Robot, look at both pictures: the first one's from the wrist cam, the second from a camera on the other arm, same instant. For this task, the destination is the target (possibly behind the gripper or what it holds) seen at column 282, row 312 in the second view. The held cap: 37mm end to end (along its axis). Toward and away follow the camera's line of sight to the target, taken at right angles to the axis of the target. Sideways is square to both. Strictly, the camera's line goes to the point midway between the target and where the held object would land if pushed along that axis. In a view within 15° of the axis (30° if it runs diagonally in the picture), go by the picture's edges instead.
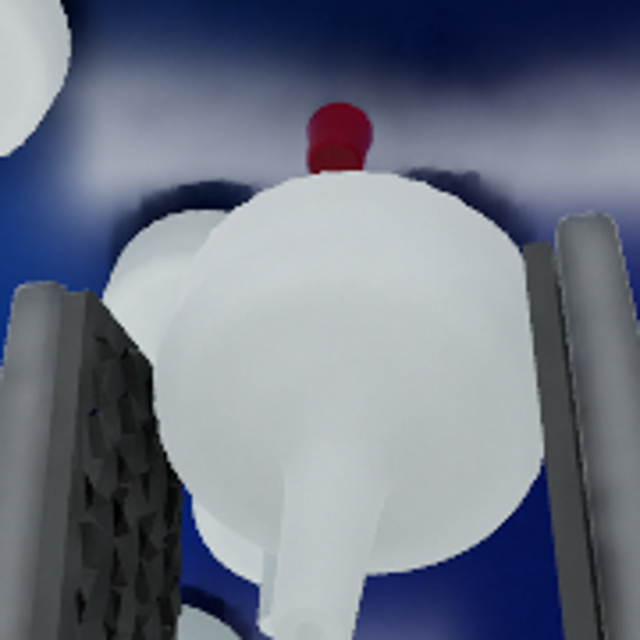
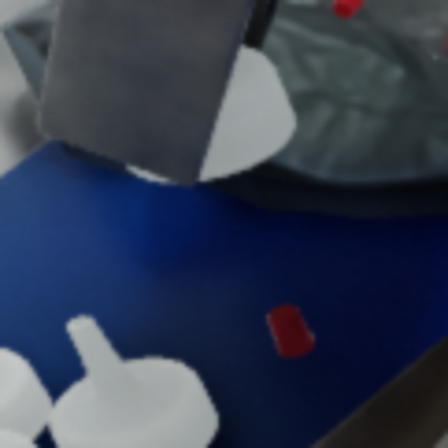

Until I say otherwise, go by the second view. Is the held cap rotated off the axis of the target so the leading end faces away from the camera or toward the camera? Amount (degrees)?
1° away

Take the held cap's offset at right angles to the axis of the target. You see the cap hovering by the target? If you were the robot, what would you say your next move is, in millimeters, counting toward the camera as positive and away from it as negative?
+6.1 mm

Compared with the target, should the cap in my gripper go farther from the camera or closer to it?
It should go closer to the camera.
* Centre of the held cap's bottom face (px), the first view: (360, 336)
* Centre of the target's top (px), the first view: (334, 166)
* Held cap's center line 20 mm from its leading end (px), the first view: (337, 472)
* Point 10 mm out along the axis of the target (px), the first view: (328, 205)
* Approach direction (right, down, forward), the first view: [0.11, -0.44, 0.89]
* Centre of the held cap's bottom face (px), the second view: (211, 138)
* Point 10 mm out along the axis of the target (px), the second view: (267, 277)
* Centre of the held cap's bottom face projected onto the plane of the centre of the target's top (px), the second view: (278, 298)
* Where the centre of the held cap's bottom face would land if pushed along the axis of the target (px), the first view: (378, 142)
